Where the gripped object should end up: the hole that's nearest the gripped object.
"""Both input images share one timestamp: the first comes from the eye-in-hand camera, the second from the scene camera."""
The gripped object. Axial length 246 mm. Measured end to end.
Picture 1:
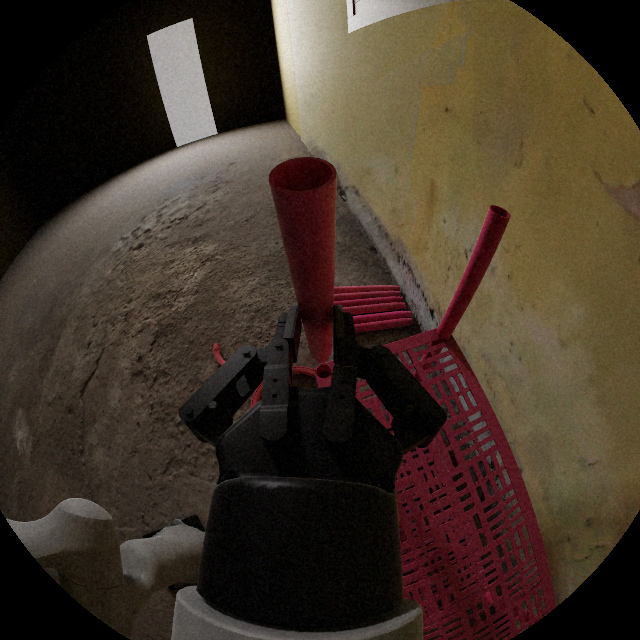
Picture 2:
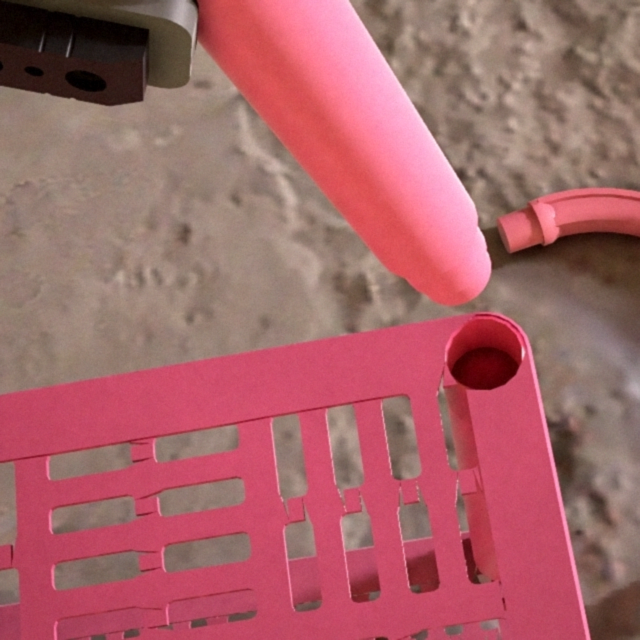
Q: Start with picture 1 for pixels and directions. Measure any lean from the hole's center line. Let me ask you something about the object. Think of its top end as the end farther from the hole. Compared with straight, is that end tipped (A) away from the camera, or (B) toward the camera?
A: B
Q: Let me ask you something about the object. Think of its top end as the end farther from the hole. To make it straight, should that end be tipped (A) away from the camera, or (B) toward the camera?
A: A
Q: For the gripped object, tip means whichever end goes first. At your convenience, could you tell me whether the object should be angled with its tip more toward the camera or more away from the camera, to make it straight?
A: Toward
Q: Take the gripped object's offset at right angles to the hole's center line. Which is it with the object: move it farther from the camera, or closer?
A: Move it farther from the camera, 5.1 mm.
